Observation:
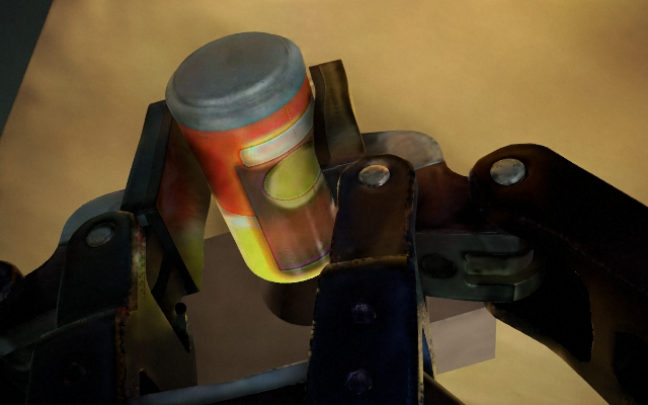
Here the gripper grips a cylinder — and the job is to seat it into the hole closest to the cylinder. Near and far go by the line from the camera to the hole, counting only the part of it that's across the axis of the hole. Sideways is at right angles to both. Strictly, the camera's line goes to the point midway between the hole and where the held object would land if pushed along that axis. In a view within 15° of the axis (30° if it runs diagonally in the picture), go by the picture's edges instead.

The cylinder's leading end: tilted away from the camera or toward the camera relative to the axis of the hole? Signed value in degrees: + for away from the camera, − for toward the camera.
-11
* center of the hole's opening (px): [312, 275]
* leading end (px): [297, 240]
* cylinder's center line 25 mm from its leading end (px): [268, 164]
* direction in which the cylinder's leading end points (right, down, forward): [0.23, 0.69, 0.69]
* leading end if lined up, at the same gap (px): [297, 242]
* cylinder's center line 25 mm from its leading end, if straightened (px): [270, 181]
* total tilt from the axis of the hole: 11°
